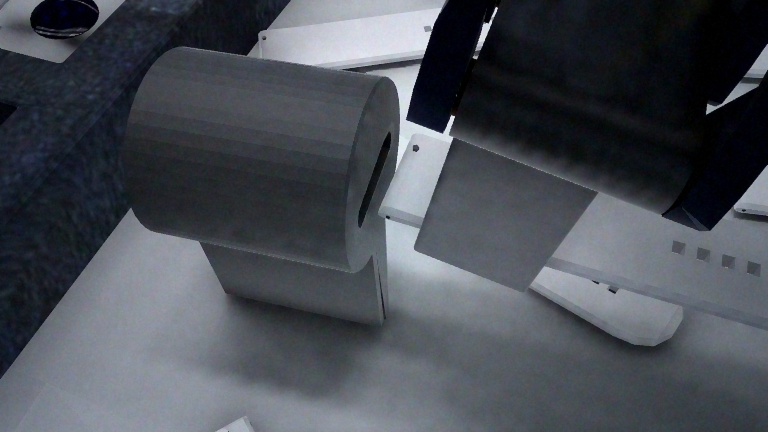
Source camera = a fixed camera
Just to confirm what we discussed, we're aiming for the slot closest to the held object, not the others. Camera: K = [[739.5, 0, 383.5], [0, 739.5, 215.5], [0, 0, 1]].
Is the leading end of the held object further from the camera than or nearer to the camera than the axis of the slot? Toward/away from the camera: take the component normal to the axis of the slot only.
Further

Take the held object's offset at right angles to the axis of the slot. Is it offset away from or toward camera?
Away

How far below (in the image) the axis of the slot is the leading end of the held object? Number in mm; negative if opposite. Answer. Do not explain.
-1

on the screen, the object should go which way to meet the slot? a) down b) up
a
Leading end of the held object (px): (396, 172)
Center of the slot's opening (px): (375, 176)
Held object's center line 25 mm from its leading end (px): (518, 207)
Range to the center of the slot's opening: 14.0 cm
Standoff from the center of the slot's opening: 2 mm
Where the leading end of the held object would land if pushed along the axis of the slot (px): (385, 170)
